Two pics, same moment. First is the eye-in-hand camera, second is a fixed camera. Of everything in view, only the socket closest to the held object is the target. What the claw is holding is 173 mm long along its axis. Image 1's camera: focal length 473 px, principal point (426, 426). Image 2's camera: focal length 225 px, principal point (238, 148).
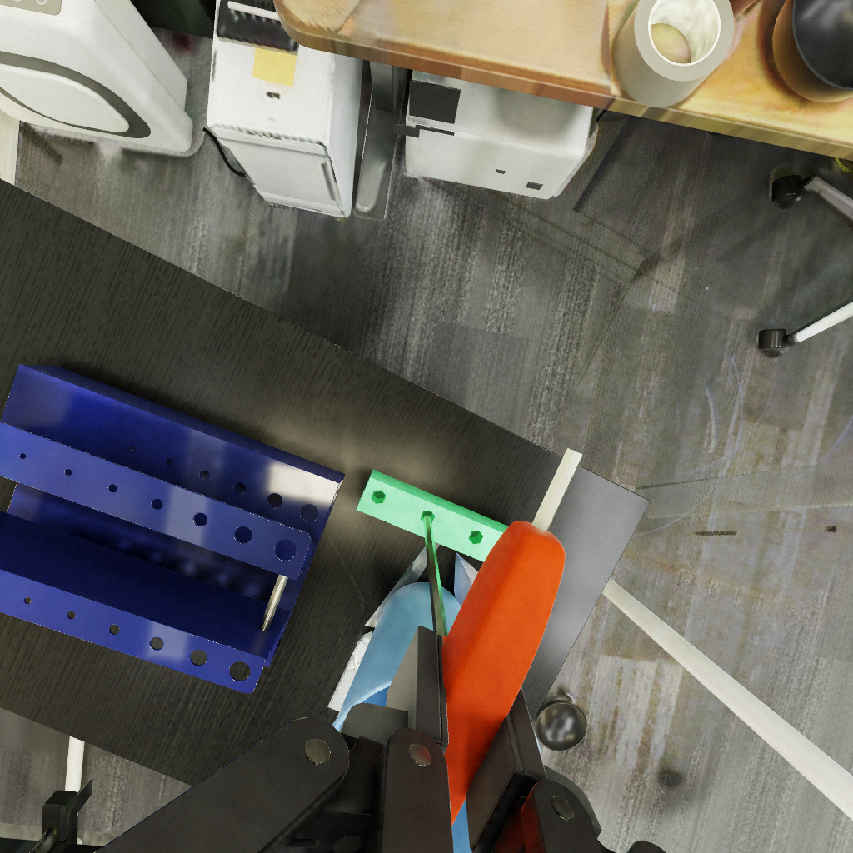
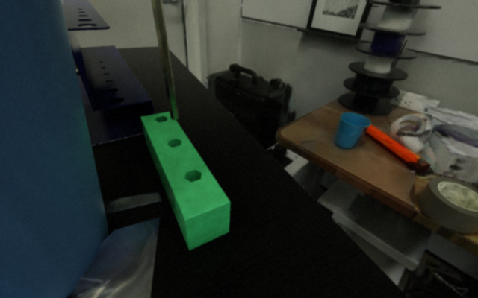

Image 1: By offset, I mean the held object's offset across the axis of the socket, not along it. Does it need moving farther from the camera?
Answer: Yes.
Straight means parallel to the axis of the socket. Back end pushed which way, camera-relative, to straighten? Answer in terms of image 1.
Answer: Away from the camera.
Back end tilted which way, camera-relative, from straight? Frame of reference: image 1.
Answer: Toward the camera.
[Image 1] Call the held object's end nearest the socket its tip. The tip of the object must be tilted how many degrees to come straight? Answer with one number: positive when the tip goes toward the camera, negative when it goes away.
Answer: +1.7°
